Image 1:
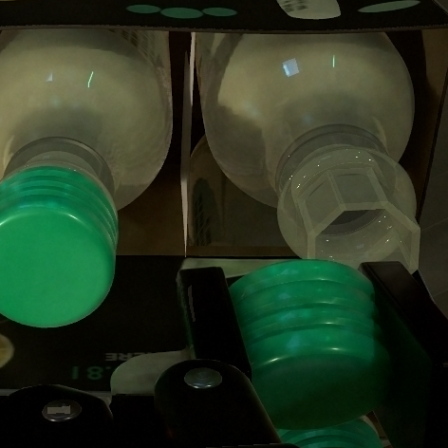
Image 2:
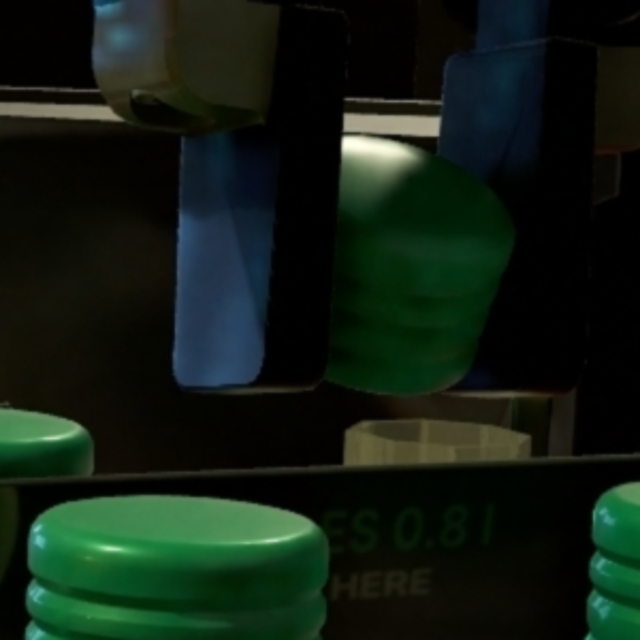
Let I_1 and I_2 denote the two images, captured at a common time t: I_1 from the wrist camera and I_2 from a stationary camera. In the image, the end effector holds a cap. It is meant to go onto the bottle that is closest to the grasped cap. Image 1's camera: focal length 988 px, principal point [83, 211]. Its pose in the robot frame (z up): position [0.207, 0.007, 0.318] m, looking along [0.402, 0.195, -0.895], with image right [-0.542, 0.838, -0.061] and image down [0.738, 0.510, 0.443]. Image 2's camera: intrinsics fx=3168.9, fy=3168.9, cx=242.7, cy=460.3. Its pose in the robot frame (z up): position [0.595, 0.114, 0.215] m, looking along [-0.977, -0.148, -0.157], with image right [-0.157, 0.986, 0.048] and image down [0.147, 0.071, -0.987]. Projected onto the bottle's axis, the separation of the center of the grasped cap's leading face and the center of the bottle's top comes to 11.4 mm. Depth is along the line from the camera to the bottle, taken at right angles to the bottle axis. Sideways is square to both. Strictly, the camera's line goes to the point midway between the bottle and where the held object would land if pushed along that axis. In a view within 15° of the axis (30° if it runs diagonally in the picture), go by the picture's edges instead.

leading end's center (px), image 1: [295, 301]
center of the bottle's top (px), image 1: [362, 251]
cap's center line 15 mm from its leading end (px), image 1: [308, 382]
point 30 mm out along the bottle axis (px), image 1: [402, 350]
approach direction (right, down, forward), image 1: [0.06, -0.44, 0.89]
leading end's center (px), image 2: [353, 333]
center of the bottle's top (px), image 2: [438, 433]
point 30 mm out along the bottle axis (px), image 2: [454, 156]
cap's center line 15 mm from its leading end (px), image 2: [394, 210]
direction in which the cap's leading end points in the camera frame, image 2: [-0.27, 0.82, 0.50]
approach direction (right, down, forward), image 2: [-0.05, 0.99, 0.16]
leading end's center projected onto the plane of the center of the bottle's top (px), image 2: [347, 440]
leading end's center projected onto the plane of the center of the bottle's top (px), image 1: [286, 267]

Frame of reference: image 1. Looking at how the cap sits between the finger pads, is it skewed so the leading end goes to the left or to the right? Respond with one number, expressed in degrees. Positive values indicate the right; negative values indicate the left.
0

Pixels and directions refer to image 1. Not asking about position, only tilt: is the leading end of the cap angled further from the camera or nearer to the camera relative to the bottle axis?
nearer

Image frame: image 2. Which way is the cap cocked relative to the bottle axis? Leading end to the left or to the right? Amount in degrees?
left, 14°

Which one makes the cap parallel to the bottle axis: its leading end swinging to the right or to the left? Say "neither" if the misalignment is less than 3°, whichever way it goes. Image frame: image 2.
right
